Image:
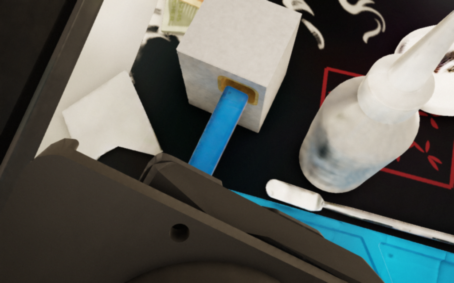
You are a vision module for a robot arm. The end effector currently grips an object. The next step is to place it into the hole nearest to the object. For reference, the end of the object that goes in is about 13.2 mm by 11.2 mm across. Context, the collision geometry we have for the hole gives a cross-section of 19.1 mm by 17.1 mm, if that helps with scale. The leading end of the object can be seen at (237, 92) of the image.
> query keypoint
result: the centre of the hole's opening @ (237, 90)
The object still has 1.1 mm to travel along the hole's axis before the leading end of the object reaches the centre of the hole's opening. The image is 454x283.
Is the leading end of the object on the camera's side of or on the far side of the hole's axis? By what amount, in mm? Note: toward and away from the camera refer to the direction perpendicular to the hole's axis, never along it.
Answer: 0.1 mm to the far side
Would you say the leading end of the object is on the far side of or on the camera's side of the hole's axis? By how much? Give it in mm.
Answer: 0.1 mm to the far side
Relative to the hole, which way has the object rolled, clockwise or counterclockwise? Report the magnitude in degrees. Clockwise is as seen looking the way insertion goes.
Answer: 4° clockwise
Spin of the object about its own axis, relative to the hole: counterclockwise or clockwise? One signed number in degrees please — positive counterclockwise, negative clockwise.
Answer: -4
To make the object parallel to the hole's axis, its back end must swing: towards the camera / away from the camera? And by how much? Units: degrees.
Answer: 6° away
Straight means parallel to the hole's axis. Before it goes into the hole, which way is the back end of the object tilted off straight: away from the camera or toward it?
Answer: The back end is tilted 6° toward the camera.
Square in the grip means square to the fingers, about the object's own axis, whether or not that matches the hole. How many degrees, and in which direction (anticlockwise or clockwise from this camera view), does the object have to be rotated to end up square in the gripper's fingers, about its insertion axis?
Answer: 18°, clockwise
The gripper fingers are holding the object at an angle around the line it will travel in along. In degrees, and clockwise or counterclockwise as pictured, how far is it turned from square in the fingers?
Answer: 18 degrees, counterclockwise
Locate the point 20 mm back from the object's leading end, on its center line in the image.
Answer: (221, 124)
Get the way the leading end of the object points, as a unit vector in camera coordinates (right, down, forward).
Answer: [0.40, -0.84, 0.38]
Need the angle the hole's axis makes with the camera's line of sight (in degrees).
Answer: 67
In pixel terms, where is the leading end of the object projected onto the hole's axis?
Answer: (236, 92)
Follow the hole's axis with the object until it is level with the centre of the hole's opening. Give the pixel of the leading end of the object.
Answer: (238, 90)
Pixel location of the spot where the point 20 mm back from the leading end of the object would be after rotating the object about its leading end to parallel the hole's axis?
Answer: (220, 126)
